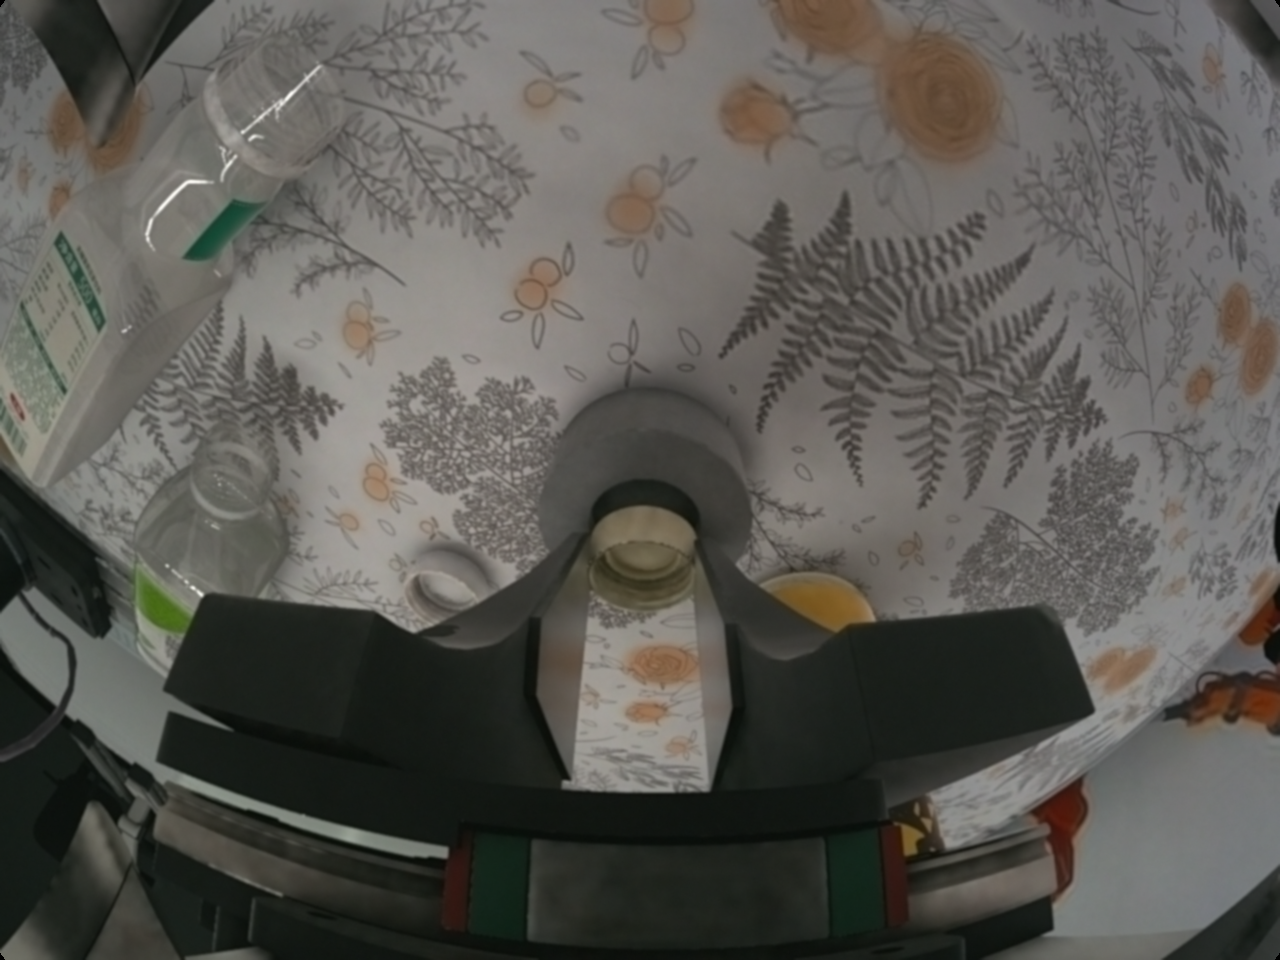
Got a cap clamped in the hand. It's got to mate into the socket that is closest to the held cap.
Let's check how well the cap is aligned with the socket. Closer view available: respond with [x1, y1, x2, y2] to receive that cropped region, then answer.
[540, 420, 750, 630]
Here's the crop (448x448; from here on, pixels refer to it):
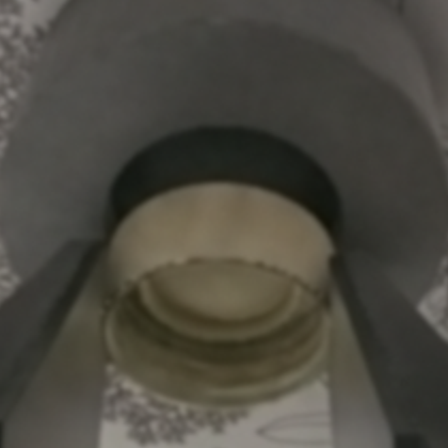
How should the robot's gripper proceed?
Swing the cap's back end 8.3 deg toward the camera, pivoting on its leading end. Shift the cap 3.0 mm toward the camera. Then push it straight in.
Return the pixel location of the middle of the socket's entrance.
(223, 227)
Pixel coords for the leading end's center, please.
(221, 264)
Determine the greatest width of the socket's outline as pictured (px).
241 px
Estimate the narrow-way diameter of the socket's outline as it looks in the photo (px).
193 px
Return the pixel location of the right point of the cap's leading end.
(334, 269)
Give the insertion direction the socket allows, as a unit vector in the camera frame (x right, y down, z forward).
[0.04, -0.53, 0.85]
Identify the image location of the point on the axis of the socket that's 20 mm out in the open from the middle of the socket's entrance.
(218, 325)
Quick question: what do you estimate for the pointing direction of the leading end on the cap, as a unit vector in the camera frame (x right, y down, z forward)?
[0.03, -0.64, 0.76]
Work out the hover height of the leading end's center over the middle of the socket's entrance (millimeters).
4.2 mm
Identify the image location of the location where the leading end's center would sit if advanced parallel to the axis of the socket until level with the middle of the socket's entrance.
(222, 245)
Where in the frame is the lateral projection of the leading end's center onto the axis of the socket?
(222, 246)
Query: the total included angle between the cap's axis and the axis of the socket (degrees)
8.3 deg
